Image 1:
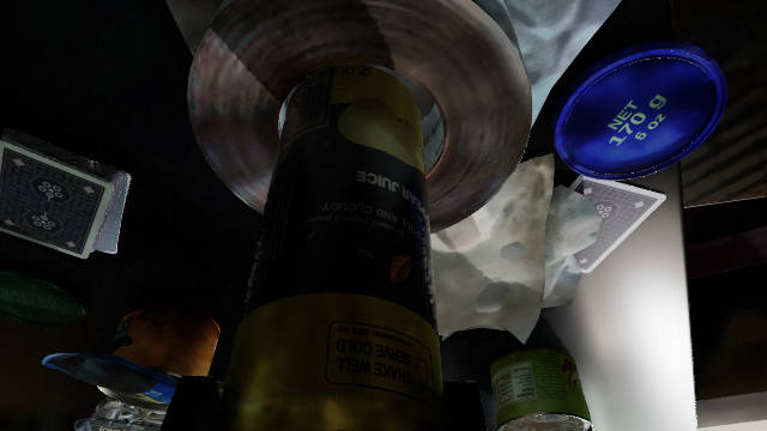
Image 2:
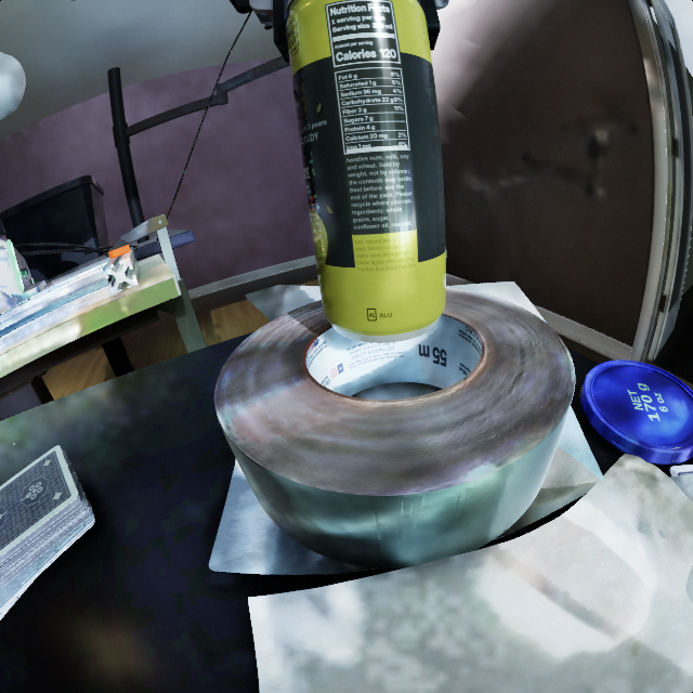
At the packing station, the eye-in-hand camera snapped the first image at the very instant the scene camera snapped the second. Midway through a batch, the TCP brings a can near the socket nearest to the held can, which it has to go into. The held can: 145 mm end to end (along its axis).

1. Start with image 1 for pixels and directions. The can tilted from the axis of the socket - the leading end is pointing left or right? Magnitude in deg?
Left, 2°
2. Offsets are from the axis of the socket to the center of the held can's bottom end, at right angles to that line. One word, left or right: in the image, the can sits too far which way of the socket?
left
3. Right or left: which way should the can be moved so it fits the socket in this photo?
right
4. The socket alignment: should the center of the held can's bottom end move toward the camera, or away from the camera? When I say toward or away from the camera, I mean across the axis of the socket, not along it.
Away
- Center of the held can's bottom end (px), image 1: (354, 113)
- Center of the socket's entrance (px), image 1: (360, 137)
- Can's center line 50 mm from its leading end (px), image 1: (348, 196)
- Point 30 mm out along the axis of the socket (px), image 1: (356, 182)
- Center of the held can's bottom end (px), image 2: (385, 318)
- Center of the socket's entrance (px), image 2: (393, 345)
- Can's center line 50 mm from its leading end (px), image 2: (376, 210)
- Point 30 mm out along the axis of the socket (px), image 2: (387, 277)
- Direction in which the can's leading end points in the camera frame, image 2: [0.11, 0.87, 0.48]
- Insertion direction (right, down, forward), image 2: [0.13, 0.87, 0.47]
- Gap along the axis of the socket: 5 mm
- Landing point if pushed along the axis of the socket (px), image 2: (385, 328)
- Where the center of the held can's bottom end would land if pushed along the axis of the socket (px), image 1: (355, 106)
